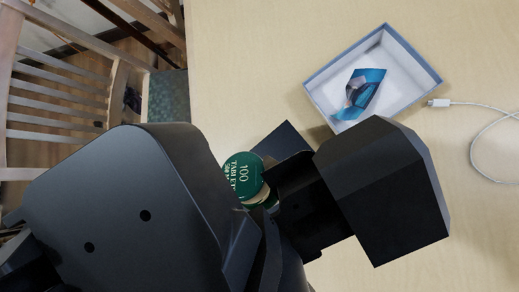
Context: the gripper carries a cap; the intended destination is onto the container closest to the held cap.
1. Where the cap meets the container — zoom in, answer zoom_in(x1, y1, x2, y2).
zoom_in(200, 120, 300, 220)
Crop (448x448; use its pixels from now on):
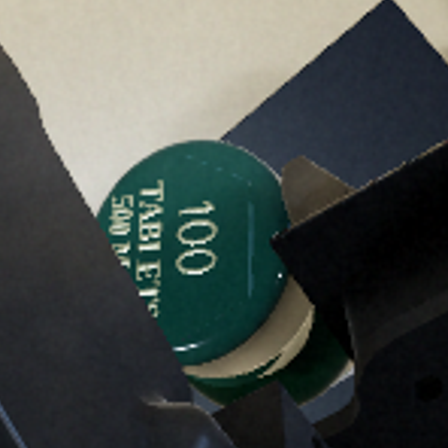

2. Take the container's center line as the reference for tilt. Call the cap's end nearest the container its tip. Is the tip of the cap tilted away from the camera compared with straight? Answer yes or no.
no

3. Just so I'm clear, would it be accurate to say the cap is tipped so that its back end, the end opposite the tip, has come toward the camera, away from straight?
No

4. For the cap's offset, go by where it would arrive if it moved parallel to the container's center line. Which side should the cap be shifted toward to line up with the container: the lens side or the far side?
the far side

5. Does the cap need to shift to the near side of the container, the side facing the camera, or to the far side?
far

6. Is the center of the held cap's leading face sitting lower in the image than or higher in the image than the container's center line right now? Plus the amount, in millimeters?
higher, 8.5 mm

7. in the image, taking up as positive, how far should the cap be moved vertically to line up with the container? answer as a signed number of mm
-8.5 mm

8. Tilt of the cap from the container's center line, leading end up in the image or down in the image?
down

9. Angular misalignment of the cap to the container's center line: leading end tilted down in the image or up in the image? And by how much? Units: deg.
down, 15°

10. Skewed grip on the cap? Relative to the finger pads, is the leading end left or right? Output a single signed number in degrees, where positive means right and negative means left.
0
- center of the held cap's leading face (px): (223, 269)
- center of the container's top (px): (222, 313)
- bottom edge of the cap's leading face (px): (227, 378)
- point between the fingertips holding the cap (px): (201, 242)
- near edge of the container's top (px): (292, 303)
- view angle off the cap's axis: 28°
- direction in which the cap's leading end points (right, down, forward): [0.37, 0.34, 0.86]
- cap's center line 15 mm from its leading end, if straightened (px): (196, 271)
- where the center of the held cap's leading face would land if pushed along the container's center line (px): (268, 265)
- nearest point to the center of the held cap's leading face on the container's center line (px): (171, 324)
